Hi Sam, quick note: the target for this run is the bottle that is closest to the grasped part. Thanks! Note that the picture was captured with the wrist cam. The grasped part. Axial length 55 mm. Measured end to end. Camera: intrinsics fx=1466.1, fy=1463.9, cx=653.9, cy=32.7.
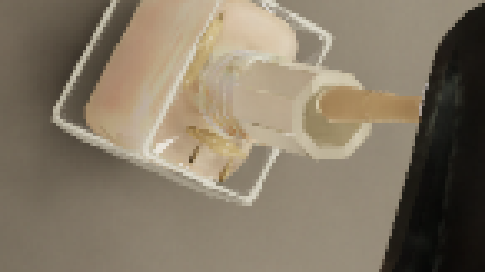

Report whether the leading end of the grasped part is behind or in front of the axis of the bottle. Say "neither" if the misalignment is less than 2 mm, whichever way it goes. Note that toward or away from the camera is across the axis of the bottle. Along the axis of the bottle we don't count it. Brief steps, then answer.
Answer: Leading end at (322, 102), bottle at (332, 116)
Gap along the axis ≈ 2.1 mm
Pushed straight in, it lands at (314, 100)
Its miss has a component of 22.0 px toward the viewer
Scale that way ≈ 7.45 px/mm
Offset = 22.0 / 7.45 = 3.0 mm
Answer: in front
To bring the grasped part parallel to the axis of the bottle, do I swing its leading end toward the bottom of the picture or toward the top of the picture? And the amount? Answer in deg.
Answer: up, 5°
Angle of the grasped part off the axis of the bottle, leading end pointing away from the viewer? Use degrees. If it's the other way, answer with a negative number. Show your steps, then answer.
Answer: Leading end at (322, 102)
10 mm back along its center line: (374, 106)
If it were straight, that would be at (363, 112)
The difference has a component of 10.0 px away from the viewer
At about 7.71 px/mm, that's 10.0 / 7.71 = 1.3 mm
Its back end leans asin(1.3 / 10) = 7° that way, so its leading end points toward the viewer
Answer: -7
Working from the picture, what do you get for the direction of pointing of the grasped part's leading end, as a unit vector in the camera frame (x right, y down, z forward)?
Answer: [-0.75, -0.02, 0.66]
